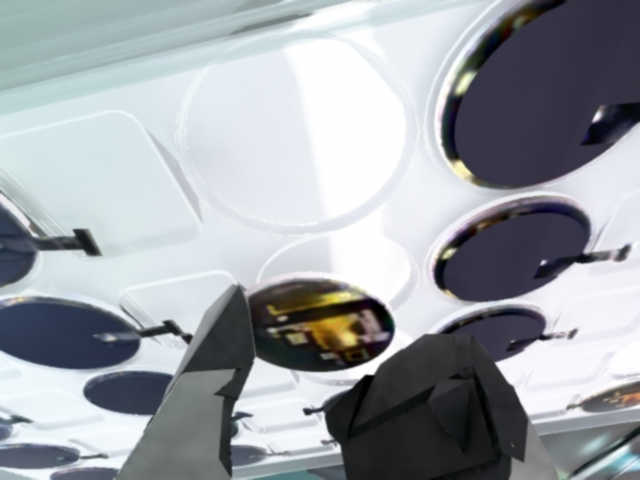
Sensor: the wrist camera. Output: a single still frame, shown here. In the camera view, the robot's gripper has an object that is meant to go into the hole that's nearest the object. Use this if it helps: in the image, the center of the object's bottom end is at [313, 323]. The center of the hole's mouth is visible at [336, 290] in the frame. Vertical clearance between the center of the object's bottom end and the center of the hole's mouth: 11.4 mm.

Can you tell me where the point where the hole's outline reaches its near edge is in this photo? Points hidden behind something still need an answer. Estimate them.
[333, 235]

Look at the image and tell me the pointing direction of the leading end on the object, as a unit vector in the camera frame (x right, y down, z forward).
[0.03, -0.69, 0.72]

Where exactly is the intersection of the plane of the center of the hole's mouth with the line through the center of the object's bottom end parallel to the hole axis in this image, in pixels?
[310, 290]

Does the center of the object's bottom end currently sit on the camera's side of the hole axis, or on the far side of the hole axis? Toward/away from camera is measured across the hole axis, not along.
Camera's side

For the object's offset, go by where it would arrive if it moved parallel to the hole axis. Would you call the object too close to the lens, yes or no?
Yes

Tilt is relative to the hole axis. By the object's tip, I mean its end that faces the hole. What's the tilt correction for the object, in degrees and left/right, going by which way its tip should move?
7° left

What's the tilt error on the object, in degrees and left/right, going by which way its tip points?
7° right

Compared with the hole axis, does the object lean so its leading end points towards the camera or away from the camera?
Away

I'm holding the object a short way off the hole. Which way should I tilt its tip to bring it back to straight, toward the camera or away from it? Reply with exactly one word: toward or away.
toward

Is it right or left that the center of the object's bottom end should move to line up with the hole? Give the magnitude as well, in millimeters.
Right, 8 mm

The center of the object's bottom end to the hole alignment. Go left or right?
Right

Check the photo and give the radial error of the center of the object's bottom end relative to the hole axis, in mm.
8 mm
